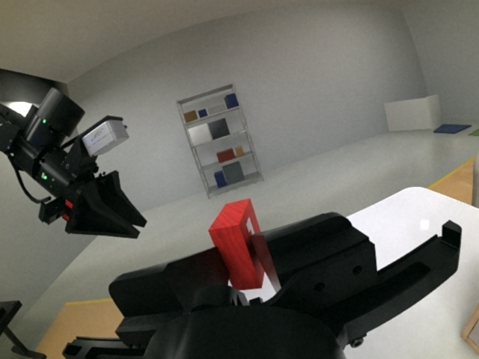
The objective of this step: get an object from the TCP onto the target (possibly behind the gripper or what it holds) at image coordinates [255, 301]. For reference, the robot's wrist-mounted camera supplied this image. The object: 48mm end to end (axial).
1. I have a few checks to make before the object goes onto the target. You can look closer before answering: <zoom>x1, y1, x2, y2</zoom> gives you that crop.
<zoom>210, 220, 320, 330</zoom>
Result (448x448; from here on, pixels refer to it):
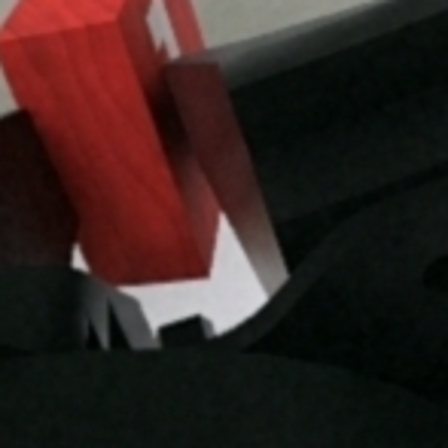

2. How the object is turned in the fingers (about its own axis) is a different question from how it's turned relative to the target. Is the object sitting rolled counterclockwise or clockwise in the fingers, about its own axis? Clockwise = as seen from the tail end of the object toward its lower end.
Clockwise

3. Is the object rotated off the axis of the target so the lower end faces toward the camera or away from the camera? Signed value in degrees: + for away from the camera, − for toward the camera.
-1.6

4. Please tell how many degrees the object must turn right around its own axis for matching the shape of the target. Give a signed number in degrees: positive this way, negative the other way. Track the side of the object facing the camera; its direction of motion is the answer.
+13.4
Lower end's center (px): [171, 208]
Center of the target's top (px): [182, 333]
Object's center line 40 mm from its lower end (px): [100, 14]
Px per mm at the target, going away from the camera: 3.5
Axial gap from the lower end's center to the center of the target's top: 31.3 mm
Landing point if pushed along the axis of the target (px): [214, 323]
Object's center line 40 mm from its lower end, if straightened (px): [102, 17]
